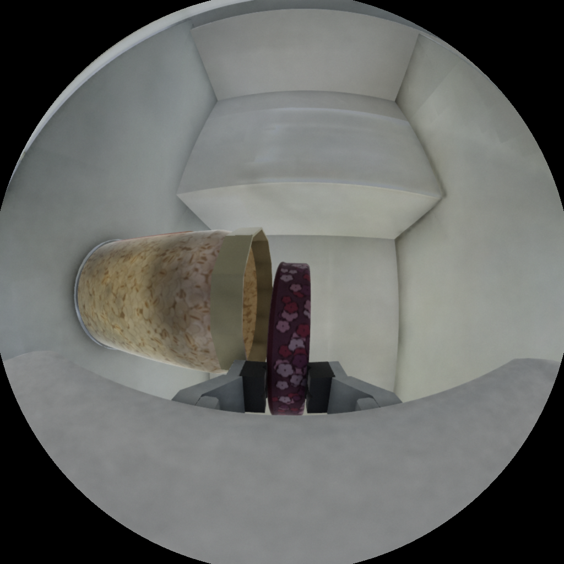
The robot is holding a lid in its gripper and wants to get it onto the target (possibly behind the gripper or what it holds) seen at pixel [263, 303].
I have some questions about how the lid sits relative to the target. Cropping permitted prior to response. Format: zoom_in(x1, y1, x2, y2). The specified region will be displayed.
zoom_in(60, 120, 400, 460)
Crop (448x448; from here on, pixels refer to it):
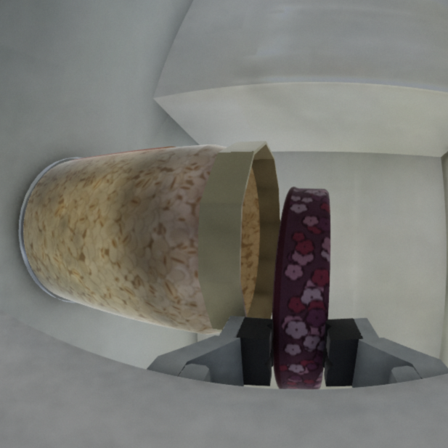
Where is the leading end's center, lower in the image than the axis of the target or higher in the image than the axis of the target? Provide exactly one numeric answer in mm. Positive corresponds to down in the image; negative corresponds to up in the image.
23
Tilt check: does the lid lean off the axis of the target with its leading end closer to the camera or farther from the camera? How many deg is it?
0°
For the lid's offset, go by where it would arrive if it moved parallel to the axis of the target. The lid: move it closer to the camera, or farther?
Closer
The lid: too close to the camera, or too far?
Too far
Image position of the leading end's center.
[288, 288]
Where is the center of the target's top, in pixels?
[267, 241]
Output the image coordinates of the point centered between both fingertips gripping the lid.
[298, 335]
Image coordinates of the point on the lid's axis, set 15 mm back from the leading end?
[318, 289]
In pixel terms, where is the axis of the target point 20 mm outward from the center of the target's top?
[309, 242]
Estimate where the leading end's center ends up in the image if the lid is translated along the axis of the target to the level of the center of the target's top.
[269, 287]
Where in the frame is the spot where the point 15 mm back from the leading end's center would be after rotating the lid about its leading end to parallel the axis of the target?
[318, 289]
